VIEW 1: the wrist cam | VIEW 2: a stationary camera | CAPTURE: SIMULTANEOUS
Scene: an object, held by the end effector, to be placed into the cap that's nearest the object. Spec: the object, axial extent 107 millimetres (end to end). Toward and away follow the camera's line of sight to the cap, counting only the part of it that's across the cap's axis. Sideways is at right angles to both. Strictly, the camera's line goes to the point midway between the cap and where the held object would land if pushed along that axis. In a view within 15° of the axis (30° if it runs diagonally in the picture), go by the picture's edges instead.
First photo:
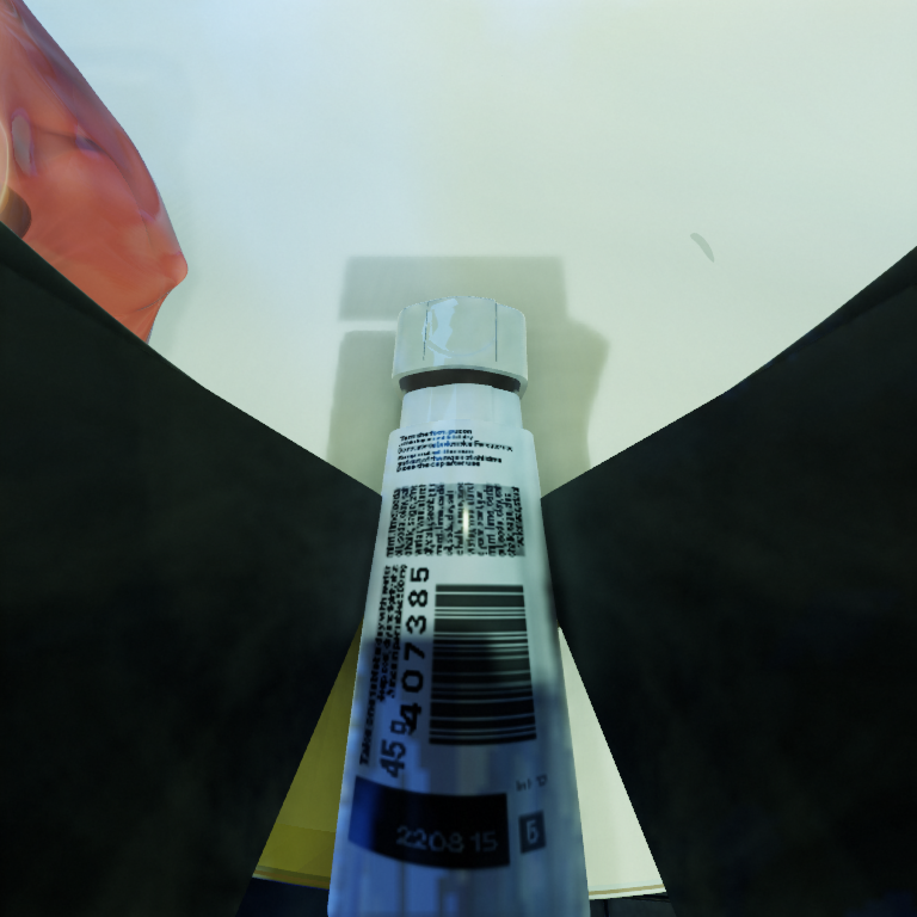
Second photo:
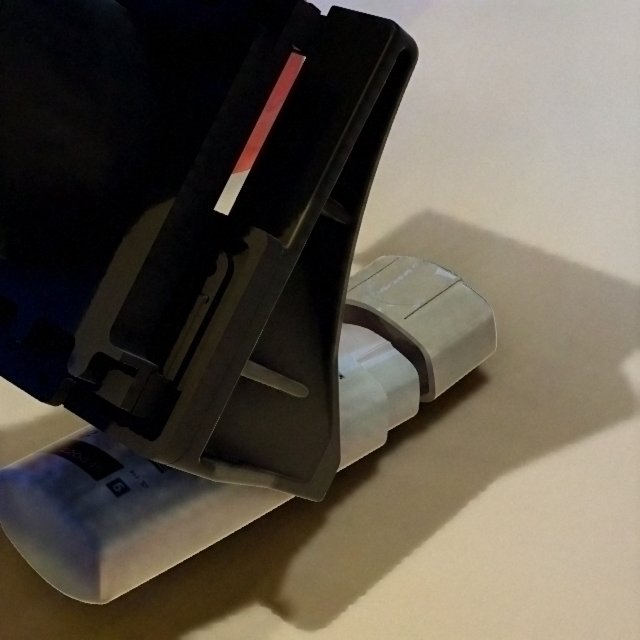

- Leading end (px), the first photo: (461, 408)
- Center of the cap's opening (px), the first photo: (459, 391)
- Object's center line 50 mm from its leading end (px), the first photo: (461, 557)
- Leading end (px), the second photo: (365, 367)
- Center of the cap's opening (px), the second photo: (374, 348)
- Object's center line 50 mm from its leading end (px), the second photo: (230, 439)
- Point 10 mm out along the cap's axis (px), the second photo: (349, 366)
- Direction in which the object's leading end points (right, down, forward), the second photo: [0.71, -0.34, 0.62]
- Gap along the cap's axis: 4.7 mm
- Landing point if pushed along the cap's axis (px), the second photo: (377, 359)
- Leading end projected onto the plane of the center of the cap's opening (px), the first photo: (461, 396)
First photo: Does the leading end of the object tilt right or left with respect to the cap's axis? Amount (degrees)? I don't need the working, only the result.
Left, 1°
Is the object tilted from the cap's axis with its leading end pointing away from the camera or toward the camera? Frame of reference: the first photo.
Away
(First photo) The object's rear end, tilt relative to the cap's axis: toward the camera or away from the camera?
Toward
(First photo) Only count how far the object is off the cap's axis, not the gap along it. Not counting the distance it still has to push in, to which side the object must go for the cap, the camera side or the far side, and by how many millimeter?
To the camera side, 3.5 mm.
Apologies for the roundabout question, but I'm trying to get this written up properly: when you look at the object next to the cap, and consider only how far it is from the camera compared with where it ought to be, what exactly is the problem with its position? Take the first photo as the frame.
It's too far from the camera
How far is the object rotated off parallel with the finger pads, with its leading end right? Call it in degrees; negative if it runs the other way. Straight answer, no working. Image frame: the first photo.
0
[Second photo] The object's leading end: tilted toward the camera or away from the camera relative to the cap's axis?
Away
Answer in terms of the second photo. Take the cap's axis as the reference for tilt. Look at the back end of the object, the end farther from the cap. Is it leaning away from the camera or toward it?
Toward it
